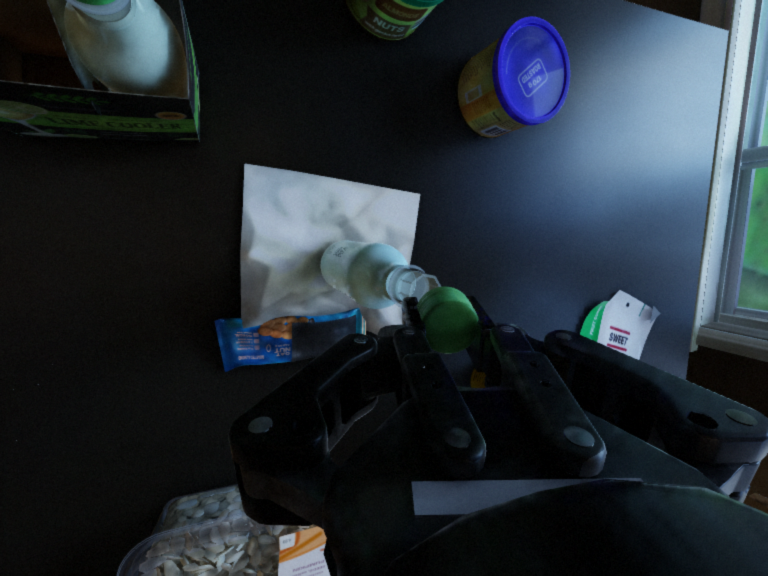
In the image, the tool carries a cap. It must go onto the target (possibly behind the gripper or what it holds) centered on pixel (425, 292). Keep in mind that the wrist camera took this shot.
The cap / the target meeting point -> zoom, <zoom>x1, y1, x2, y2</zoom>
<zoom>350, 230, 500, 380</zoom>
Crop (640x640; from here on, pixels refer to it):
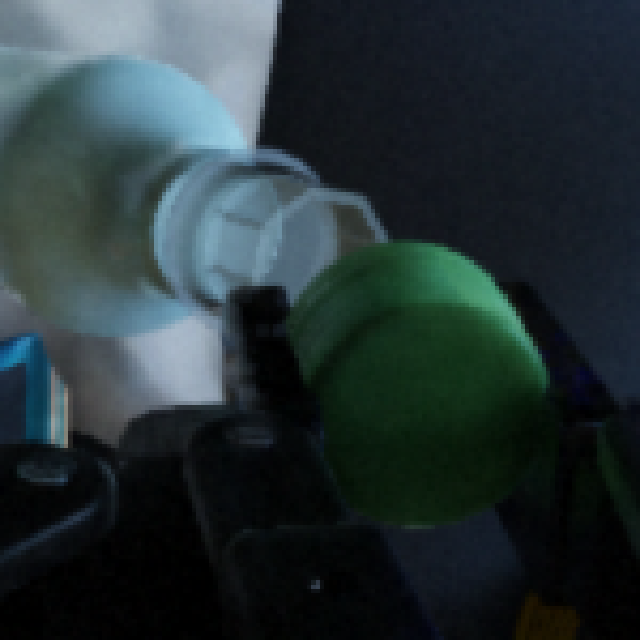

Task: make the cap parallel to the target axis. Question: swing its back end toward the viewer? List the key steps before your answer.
Leading end at (396, 351)
10 mm back along its center line: (414, 389)
If it were straight, that would be at (449, 373)
The difference has a component of 22.2 px toward the viewer
At about 7.87 px/mm, that's 22.2 / 7.87 = 2.8 mm
Its back end leans asin(2.8 / 10) = 16° that way, so its leading end points away from the viewer
So: No

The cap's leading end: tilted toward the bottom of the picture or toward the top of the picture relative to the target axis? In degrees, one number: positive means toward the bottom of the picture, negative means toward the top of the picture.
-17

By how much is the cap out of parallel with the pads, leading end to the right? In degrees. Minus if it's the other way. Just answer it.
0

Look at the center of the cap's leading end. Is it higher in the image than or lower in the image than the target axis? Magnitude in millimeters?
6.5 mm lower

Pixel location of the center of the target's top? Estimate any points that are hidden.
(322, 266)

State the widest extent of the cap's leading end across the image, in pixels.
237

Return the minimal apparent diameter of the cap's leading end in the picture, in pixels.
213

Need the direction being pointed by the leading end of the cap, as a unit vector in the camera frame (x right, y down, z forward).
[-0.02, -0.32, 0.95]

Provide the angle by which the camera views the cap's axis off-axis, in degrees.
25

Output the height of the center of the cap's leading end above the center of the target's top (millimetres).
25.3

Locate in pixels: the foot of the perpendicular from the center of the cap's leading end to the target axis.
(437, 304)

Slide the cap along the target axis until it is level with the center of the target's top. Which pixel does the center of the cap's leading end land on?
(286, 307)

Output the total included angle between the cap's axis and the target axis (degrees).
24
